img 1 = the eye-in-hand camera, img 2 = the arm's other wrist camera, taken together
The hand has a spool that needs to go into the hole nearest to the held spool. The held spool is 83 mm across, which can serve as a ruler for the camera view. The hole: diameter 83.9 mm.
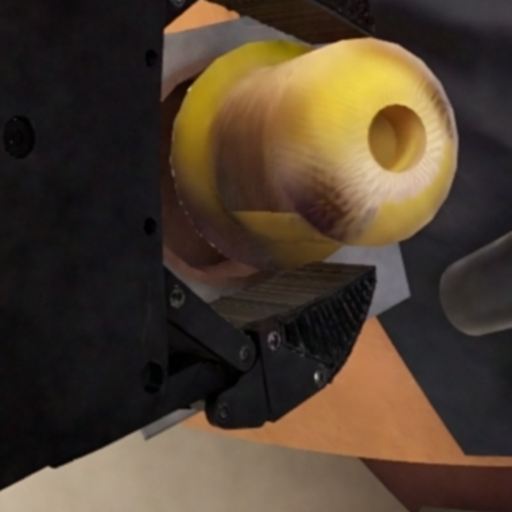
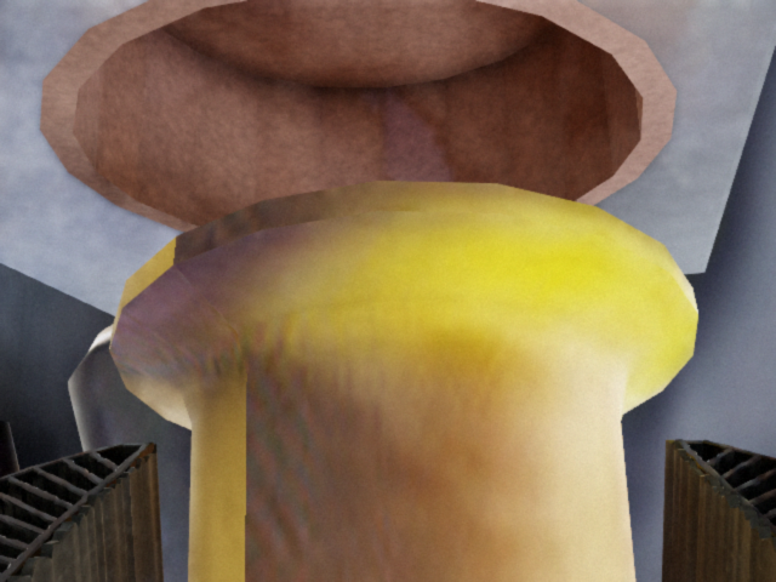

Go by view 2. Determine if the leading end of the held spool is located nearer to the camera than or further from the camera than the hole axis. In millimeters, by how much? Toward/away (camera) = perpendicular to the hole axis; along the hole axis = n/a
further, 5 mm

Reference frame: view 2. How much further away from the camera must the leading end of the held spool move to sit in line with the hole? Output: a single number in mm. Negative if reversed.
-5

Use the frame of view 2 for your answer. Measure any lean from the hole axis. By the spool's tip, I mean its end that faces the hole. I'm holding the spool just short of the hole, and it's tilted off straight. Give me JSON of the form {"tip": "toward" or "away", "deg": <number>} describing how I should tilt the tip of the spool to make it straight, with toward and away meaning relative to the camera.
{"tip": "toward", "deg": 13}

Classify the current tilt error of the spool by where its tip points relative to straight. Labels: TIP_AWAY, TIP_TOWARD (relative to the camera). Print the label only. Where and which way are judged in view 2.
TIP_AWAY

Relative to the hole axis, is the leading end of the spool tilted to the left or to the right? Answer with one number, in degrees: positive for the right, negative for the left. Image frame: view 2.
0

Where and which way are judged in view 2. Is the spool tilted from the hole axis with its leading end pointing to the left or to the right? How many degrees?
0°

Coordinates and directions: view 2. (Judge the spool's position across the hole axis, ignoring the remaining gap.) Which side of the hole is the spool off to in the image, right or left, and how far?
Right, 6 mm

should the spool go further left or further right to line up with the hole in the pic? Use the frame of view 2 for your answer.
further left
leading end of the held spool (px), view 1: (279, 155)
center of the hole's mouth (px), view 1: (235, 171)
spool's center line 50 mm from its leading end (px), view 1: (330, 147)
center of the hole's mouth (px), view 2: (361, 155)
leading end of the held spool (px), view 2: (403, 347)
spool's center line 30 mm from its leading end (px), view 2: (411, 550)
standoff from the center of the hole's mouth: 30 mm
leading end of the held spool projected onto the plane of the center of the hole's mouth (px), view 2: (398, 167)
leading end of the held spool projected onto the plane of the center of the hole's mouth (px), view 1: (244, 157)
